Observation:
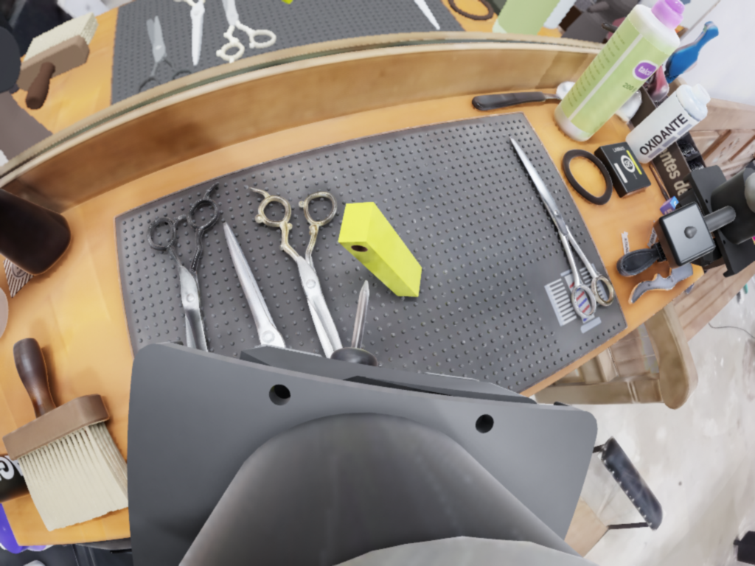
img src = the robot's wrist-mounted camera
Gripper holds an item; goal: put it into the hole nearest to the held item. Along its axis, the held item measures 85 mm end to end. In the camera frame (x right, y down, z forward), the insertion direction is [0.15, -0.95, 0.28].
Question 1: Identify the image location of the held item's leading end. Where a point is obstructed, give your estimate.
(366, 280)
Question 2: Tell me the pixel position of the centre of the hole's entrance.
(359, 248)
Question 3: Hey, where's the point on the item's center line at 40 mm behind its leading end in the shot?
(354, 356)
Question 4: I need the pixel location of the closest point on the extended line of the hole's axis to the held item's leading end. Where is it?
(353, 278)
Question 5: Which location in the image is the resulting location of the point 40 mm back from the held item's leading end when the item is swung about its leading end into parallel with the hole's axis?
(353, 357)
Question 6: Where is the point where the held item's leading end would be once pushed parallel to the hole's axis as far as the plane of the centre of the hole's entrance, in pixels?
(371, 250)
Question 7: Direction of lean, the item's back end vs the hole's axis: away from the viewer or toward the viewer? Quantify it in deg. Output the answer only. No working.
Toward, 8°
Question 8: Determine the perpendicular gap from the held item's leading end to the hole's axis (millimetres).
7 mm
